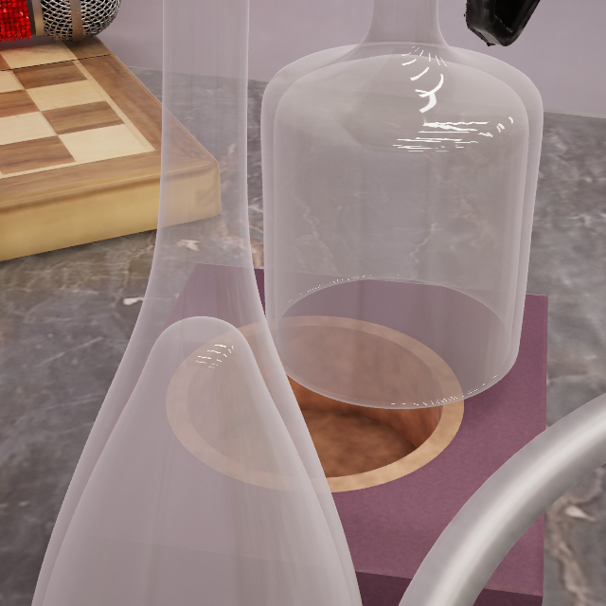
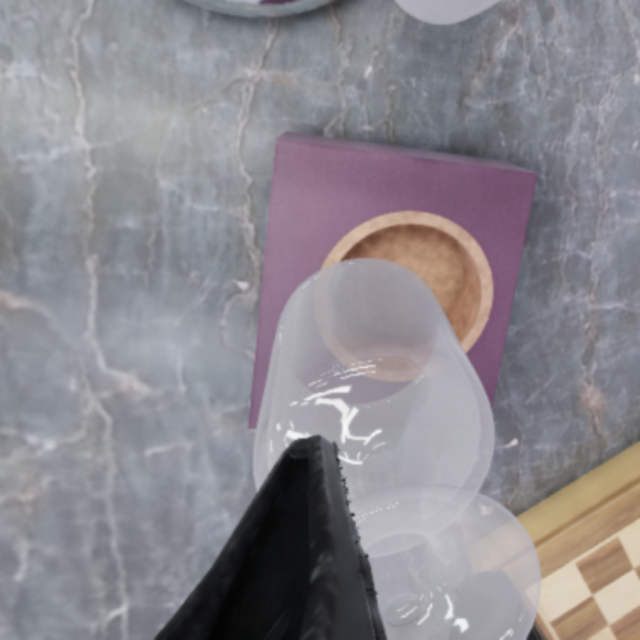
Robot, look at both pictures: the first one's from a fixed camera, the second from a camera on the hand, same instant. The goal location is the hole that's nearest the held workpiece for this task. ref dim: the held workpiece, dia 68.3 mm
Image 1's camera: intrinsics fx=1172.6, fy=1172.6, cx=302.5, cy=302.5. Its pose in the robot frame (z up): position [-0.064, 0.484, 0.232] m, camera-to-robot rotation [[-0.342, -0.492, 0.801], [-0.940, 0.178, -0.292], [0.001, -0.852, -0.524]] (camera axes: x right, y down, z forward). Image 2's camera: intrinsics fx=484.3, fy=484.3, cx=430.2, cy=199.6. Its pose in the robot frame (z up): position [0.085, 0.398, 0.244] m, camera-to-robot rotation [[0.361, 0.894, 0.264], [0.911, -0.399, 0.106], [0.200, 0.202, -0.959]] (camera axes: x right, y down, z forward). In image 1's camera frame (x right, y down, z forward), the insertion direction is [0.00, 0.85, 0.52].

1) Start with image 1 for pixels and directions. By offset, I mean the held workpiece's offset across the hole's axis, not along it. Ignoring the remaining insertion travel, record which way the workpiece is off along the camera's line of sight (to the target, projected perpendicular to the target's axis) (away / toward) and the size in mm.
Away, 8.8 mm
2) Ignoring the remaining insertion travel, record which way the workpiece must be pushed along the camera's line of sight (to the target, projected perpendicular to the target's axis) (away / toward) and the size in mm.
Toward, 8.8 mm
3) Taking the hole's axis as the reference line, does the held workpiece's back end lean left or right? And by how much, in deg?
0 deg
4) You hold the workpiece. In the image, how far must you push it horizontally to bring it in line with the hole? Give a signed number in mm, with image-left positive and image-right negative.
+20.5 mm
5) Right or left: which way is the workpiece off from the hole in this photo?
It's off to the right.
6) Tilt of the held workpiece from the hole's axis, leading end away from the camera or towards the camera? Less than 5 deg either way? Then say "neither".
neither
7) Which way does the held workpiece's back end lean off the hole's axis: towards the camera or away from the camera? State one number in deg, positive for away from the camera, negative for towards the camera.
1
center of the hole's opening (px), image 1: [314, 394]
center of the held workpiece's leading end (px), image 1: [391, 337]
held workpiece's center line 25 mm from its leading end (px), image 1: [395, 255]
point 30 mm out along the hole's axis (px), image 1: [315, 300]
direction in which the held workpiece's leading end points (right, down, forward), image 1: [0.00, 0.86, 0.51]
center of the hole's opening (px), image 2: [406, 299]
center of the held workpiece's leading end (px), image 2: [362, 335]
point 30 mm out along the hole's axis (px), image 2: [418, 330]
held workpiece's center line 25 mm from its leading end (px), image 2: [367, 368]
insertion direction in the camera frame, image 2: [-0.20, -0.20, 0.96]
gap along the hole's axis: 13.6 mm
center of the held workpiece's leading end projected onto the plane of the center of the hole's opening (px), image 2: [360, 320]
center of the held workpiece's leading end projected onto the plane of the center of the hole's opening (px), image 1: [389, 378]
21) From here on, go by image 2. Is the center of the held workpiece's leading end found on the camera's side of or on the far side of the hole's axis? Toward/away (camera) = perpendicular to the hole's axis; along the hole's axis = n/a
far side
